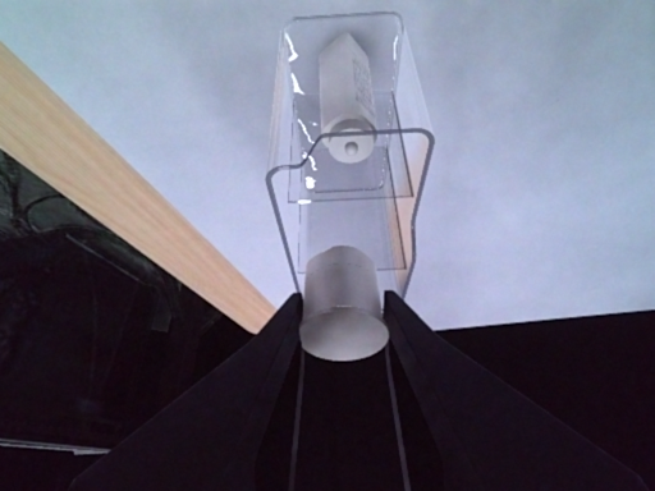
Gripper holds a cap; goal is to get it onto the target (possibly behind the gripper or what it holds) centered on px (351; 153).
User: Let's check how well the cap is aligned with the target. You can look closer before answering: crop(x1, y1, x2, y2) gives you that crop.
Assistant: crop(160, 100, 470, 410)
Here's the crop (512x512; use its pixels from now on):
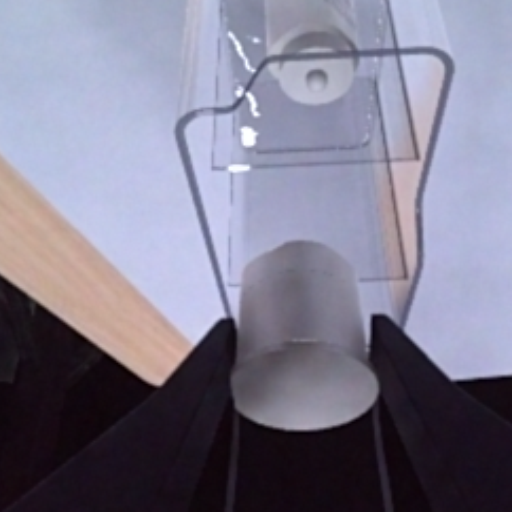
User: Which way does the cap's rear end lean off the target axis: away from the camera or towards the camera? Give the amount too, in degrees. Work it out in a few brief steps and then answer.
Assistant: If it were straight, the cap would be seen about 61° from end-on
It's seen about 48° from end-on
Its rear end leans 61 - 48 = 13° towards the camera, so its leading end points away from the camera
Final answer: towards, 13°
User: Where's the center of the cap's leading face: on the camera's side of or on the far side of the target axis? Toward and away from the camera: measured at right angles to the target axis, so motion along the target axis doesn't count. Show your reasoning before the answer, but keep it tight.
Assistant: Leading end at (299, 281), target at (317, 88)
Gap along the axis ≈ 54.7 mm
Pushed straight on, it lands at (291, 94)
Its miss has a component of 4.2 px away from the camera
Scale that way ≈ 2.92 px/mm
Offset = 4.2 / 2.92 = 1.4 mm
Final answer: far side
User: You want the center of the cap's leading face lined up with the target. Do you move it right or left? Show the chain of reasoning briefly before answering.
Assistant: Leading end at (299, 281), target at (317, 88)
Gap along the axis ≈ 54.7 mm
Pushed straight on, it lands at (291, 94)
Its miss has a component of 25.7 px left
Scale that way ≈ 3.95 px/mm
Offset = 25.7 / 3.95 = 6.5 mm
Final answer: right
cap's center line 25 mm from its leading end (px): (302, 386)
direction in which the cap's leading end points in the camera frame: [0.00, -0.70, 0.72]
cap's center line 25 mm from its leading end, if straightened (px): (304, 400)
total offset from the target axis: 6.7 mm
